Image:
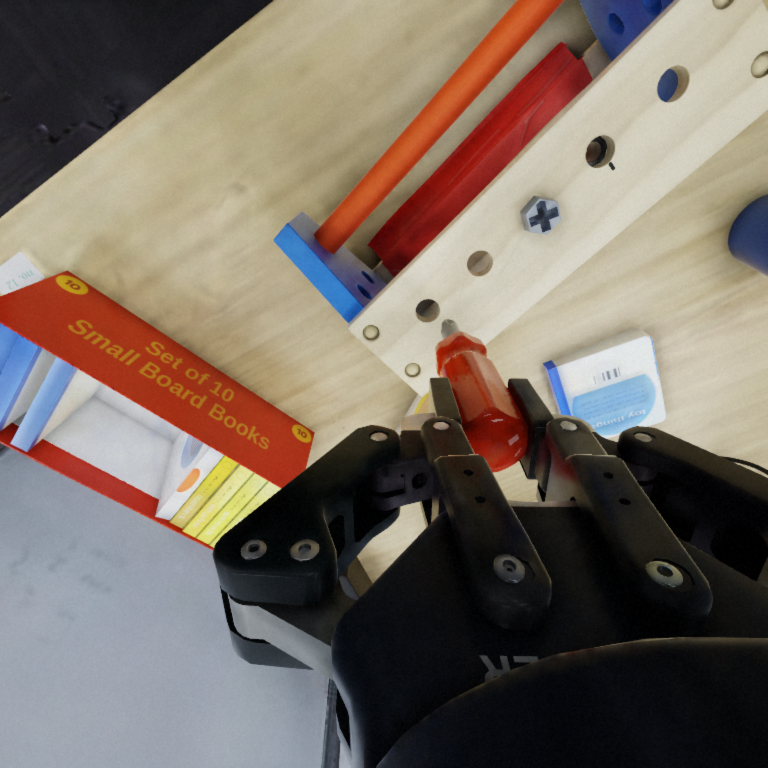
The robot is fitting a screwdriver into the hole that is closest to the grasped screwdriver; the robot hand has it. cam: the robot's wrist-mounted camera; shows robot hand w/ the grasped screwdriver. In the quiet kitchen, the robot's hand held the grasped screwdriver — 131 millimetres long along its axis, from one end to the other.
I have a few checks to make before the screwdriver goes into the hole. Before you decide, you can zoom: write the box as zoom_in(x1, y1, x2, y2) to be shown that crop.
zoom_in(390, 260, 490, 360)
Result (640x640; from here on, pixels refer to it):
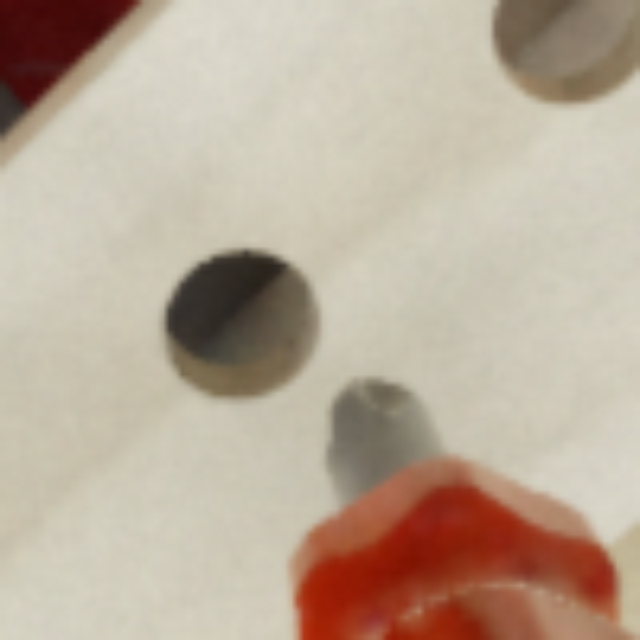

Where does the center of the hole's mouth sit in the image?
(242, 326)

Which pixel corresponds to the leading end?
(362, 397)

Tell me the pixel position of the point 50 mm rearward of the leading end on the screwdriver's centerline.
(437, 598)

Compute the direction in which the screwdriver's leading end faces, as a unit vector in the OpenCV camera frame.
[0.01, -0.44, 0.90]

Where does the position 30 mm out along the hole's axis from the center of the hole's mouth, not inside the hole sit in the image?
(271, 444)

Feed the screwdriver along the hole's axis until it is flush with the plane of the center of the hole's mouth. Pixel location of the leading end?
(350, 364)

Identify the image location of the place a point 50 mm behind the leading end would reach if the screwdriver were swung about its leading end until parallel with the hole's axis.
(440, 629)

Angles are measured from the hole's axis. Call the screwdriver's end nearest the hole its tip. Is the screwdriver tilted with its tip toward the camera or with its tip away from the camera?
It's tilted 3° with its tip away from the camera.

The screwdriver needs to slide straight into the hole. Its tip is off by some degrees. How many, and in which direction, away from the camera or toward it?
3 degrees, away from the camera.

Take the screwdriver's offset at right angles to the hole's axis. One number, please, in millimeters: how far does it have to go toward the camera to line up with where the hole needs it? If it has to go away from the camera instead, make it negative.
+7 mm

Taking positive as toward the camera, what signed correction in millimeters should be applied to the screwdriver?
+7 mm

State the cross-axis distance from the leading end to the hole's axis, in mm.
11 mm
